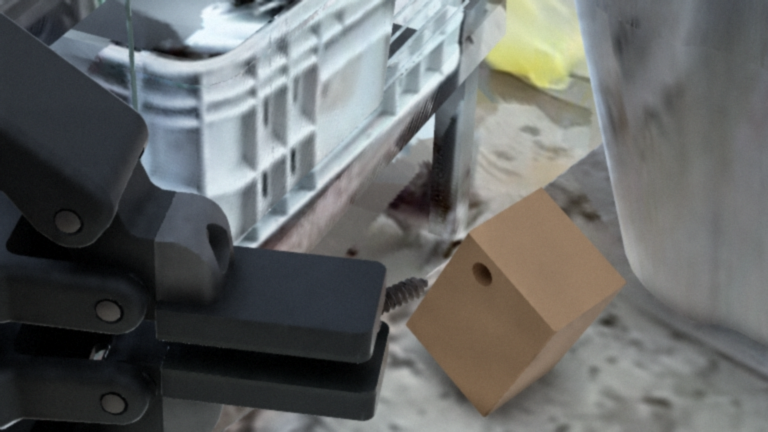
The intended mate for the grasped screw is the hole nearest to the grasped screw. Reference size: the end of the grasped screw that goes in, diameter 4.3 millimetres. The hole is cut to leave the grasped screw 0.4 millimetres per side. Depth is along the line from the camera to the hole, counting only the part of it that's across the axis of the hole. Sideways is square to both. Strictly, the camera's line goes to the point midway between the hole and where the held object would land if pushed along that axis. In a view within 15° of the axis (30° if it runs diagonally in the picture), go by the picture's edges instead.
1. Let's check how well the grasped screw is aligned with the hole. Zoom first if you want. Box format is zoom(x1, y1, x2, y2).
zoom(350, 130, 580, 360)
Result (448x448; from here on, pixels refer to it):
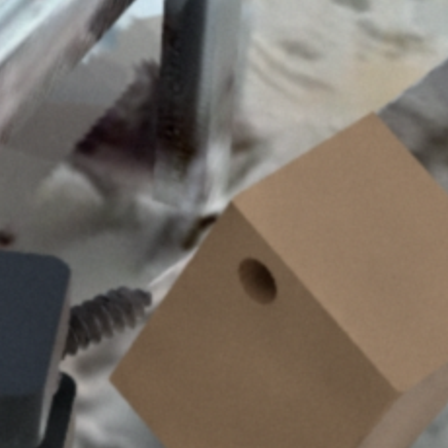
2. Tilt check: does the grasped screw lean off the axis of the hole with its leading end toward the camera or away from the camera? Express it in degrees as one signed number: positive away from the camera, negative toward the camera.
-4
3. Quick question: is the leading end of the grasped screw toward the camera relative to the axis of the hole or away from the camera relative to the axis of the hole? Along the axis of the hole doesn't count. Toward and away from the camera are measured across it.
Toward
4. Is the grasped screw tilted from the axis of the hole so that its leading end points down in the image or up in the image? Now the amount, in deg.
Down, 7°
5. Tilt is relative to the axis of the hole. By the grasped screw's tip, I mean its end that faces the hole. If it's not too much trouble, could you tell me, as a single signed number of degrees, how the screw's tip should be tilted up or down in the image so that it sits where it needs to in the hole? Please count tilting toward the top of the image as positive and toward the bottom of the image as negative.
+7°
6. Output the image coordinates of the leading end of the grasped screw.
[149, 296]
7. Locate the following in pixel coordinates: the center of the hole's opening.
[257, 281]
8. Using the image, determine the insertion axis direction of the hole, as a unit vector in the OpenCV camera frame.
[0.70, -0.41, 0.58]
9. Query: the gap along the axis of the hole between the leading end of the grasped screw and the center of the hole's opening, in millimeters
18.8 mm
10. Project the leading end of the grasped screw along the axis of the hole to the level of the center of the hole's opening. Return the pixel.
[280, 214]
